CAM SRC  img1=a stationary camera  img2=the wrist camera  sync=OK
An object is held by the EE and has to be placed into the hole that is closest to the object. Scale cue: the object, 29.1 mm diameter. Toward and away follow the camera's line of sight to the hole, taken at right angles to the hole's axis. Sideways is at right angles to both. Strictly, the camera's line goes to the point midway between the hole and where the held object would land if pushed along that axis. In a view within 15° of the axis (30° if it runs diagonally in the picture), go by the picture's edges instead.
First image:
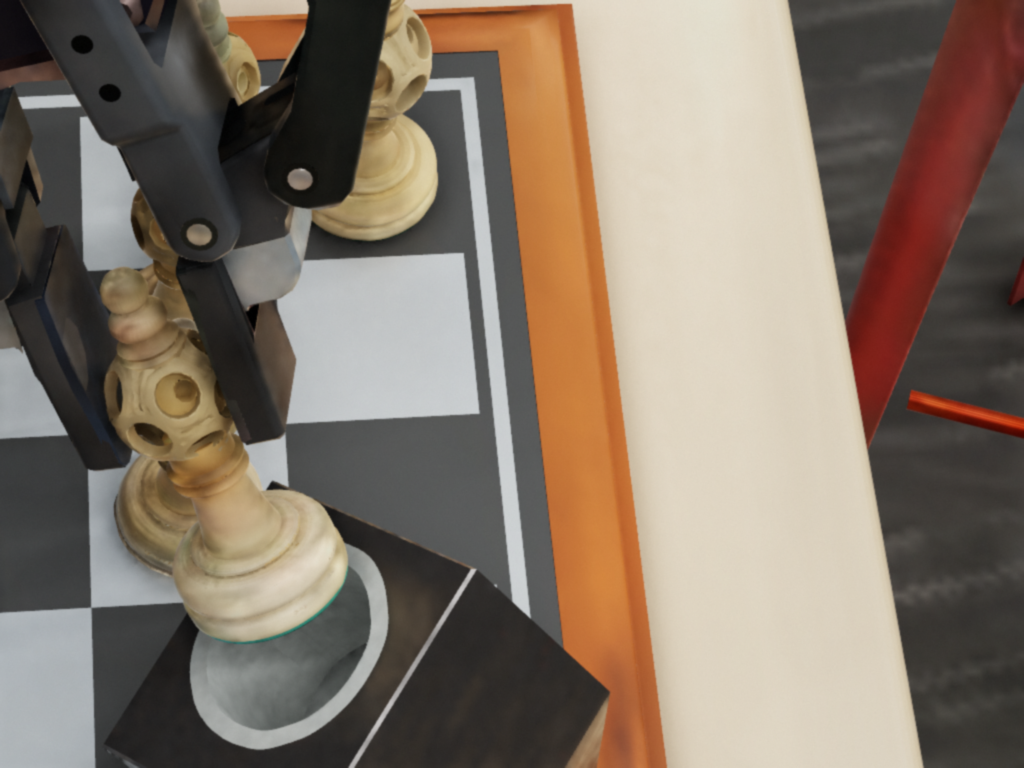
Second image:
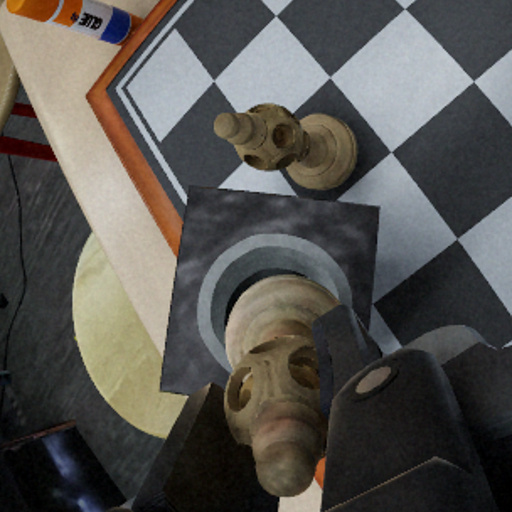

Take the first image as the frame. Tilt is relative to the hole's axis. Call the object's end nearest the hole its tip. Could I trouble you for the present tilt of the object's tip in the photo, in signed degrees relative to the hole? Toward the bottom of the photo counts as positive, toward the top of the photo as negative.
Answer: +20°
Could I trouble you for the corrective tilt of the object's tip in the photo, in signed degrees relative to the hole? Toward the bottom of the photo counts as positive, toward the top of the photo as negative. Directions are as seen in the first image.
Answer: -20°
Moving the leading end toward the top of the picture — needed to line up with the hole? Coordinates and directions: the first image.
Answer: no
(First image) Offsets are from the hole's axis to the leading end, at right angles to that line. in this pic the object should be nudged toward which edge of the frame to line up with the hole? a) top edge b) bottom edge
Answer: b
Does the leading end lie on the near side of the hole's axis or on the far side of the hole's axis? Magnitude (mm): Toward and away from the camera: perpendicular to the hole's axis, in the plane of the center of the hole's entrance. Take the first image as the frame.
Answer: 5.0 mm to the far side
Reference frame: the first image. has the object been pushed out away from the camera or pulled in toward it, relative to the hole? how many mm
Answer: pushed out away from the camera, 5.0 mm
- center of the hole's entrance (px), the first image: [288, 641]
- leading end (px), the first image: [270, 587]
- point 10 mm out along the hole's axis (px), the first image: [256, 615]
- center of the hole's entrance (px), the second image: [274, 309]
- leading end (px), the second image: [287, 332]
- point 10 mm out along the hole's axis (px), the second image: [273, 304]
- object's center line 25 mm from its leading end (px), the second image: [286, 367]
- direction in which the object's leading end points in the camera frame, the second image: [-0.01, -0.20, 0.98]
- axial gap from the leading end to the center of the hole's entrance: 6.4 mm
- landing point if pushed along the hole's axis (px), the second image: [287, 334]
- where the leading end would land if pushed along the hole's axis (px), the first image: [291, 604]
